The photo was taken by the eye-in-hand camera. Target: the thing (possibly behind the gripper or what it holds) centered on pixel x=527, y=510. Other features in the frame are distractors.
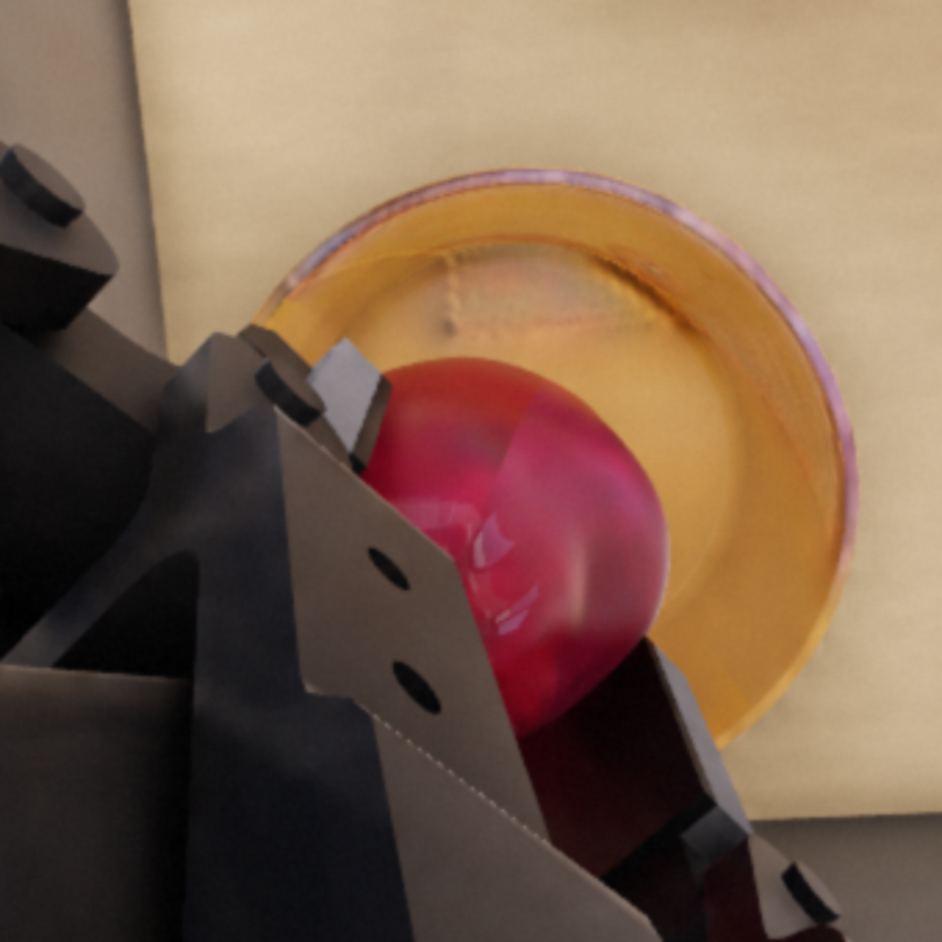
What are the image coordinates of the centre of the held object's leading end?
[460, 533]

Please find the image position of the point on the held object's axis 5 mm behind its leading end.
[454, 543]

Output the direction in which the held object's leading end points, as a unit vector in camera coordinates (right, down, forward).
[0.13, -0.25, 0.96]

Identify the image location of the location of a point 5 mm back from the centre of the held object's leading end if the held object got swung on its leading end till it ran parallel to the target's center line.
[458, 543]

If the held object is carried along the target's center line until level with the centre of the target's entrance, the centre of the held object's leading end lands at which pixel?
[464, 515]

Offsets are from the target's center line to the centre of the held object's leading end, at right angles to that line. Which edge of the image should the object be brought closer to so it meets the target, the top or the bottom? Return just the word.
top

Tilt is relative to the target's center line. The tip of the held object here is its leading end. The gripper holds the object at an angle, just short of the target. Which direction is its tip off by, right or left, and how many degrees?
Right, 5 degrees

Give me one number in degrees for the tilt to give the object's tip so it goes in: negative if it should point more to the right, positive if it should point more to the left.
+5°

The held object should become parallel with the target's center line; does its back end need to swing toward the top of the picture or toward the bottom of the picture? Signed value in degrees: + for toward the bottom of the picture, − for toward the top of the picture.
0

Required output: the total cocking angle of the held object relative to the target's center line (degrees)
5
